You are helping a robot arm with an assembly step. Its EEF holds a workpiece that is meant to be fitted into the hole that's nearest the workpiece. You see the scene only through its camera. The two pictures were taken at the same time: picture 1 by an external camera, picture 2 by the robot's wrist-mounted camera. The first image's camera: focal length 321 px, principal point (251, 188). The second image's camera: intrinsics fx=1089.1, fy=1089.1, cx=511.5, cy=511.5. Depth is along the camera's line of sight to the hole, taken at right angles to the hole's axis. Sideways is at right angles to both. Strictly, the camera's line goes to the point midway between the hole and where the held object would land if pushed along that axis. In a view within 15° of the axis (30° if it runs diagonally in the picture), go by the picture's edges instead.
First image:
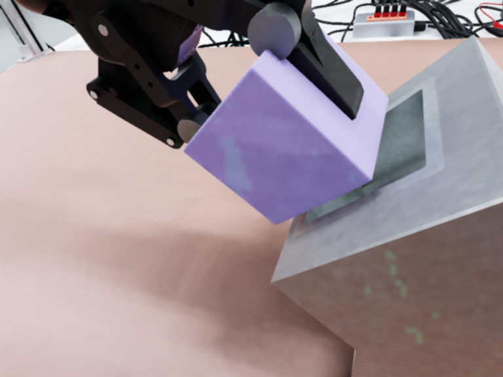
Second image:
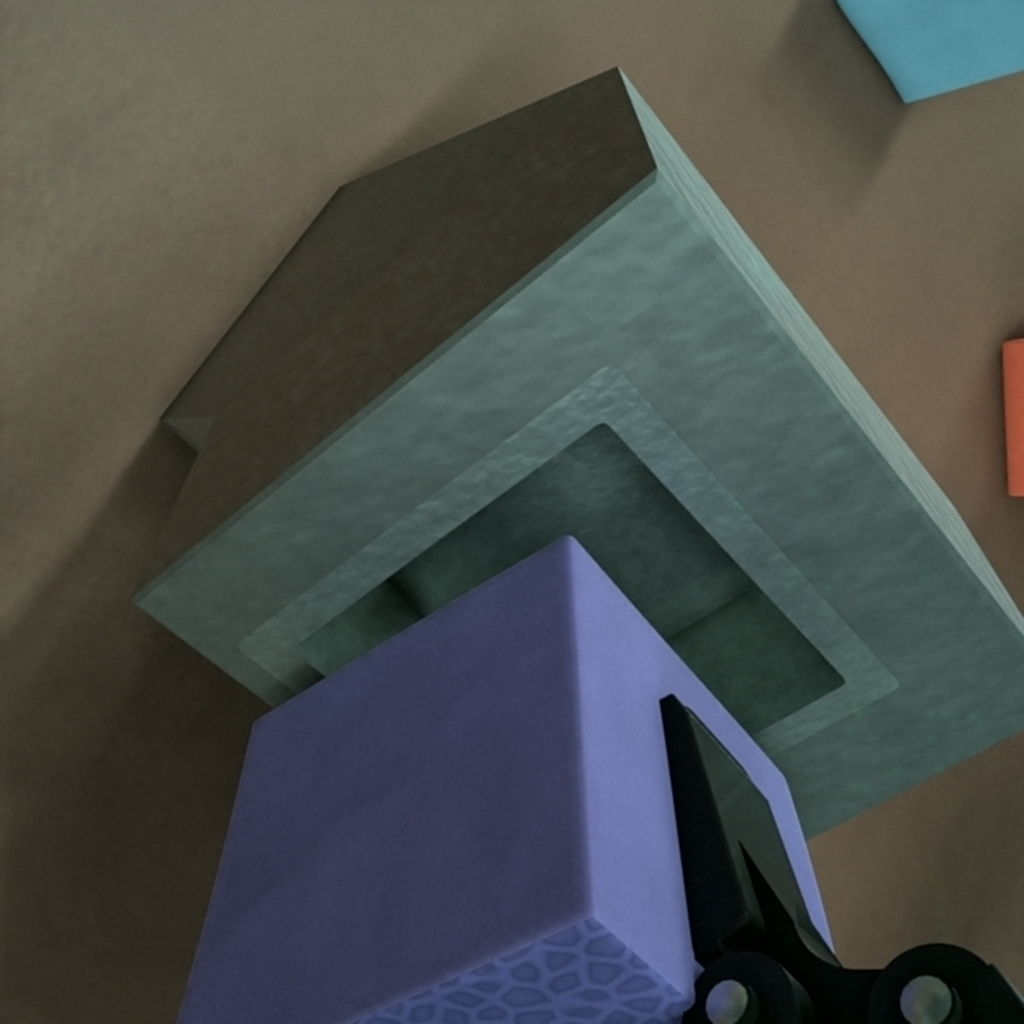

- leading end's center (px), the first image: (331, 164)
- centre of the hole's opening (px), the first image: (362, 157)
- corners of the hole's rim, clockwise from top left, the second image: (289, 649), (604, 418), (847, 682), (547, 851)
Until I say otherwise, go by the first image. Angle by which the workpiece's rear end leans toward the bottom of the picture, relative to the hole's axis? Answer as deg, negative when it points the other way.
1.0
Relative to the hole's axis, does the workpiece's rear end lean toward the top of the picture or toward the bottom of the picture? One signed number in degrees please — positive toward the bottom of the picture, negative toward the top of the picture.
1.0
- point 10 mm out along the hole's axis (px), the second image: (575, 710)
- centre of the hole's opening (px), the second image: (572, 665)
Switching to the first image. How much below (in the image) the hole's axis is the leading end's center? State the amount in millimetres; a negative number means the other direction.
12.9
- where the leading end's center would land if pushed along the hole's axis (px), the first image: (340, 173)
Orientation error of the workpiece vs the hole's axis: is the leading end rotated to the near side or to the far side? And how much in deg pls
0.0 deg
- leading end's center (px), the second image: (524, 749)
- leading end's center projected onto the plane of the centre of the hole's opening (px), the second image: (524, 716)
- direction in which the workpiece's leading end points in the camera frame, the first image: [0.75, 0.62, 0.23]
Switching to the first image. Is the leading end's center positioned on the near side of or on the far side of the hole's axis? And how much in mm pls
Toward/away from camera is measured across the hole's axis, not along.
far side, 3.5 mm
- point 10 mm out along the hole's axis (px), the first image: (348, 143)
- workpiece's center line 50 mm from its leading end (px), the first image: (256, 95)
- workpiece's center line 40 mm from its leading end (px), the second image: (526, 982)
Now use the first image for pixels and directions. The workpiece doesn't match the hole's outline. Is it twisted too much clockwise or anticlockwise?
clockwise
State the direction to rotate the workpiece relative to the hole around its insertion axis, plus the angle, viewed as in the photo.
counterclockwise, 3.9°
